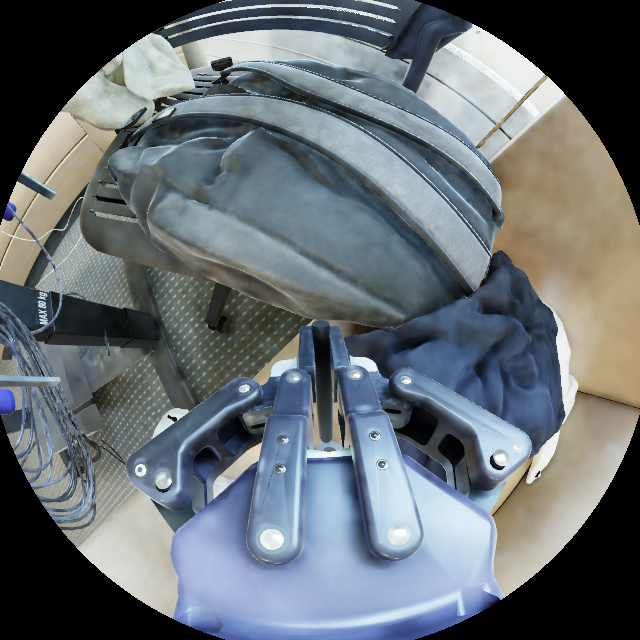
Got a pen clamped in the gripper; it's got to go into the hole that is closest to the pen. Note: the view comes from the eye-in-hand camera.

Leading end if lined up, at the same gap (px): (332, 438)
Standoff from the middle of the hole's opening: 18 mm
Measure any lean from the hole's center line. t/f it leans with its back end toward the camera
true
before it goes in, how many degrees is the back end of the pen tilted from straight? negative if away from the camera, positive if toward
+3°
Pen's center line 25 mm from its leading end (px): (325, 416)
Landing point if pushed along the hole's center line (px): (323, 452)
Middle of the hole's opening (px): (329, 452)
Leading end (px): (326, 438)
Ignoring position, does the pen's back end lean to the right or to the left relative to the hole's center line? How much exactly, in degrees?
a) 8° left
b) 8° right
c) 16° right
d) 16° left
a
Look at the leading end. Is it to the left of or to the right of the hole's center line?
Left
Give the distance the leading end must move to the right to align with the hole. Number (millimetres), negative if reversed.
+5
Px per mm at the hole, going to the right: 1.2
